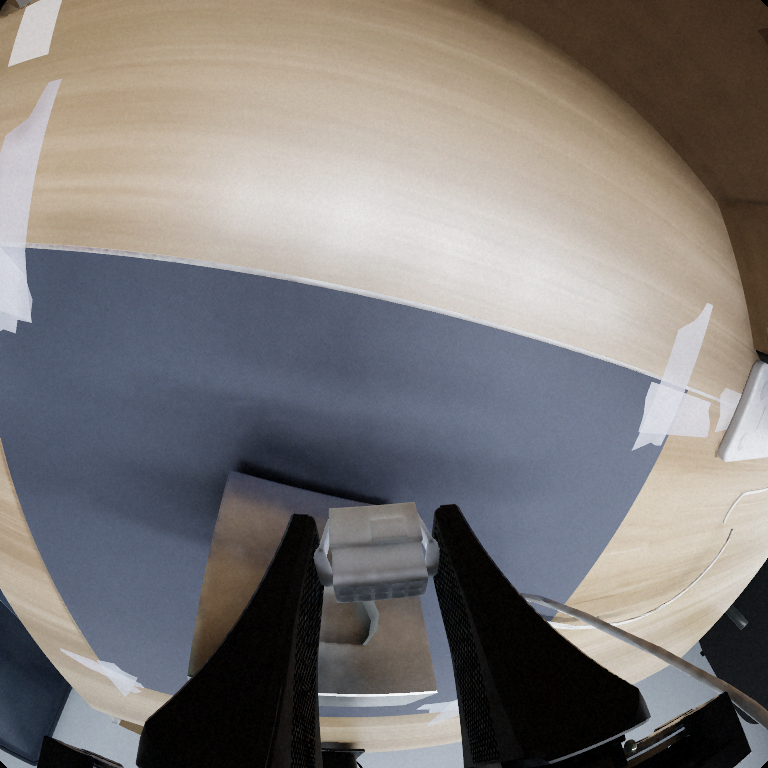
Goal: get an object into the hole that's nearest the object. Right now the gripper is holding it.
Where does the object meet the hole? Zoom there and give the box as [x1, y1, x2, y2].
[210, 450, 430, 670]
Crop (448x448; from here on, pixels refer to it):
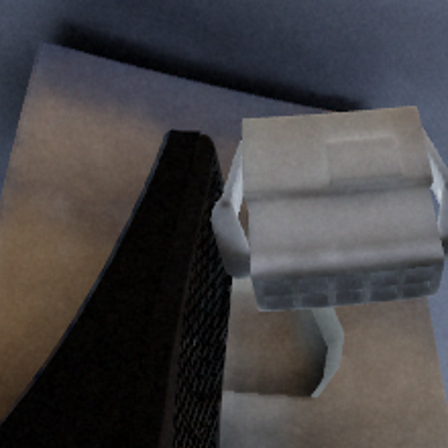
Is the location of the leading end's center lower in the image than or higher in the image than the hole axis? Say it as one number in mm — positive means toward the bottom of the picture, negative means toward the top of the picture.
+1.4
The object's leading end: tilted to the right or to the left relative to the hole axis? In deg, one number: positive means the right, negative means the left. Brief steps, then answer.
Leading end at x=339, y=231
10 mm back along its center line: x=338, y=191
If it were straight, that would be at x=371, y=194
The difference has a component of 30.6 px to the left
At about 7.54 px/mm, that's 30.6 / 7.54 = 4.1 mm
Its back end leans asin(4.1 / 10) = 24° that way, so its leading end points to the right
Answer: +24
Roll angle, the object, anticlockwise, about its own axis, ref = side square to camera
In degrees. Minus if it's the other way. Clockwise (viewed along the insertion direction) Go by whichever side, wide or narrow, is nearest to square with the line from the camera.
+4
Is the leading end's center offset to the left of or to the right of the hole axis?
right
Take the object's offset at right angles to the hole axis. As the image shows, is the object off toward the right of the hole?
Yes
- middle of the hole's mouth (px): x=238, y=312
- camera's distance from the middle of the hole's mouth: 13.4 cm
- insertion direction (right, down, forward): [-0.41, 0.79, 0.46]
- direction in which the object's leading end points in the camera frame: [0.00, 0.85, 0.52]
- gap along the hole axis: 34.4 mm
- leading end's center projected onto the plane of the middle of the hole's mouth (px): x=258, y=324
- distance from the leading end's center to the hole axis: 3.9 mm
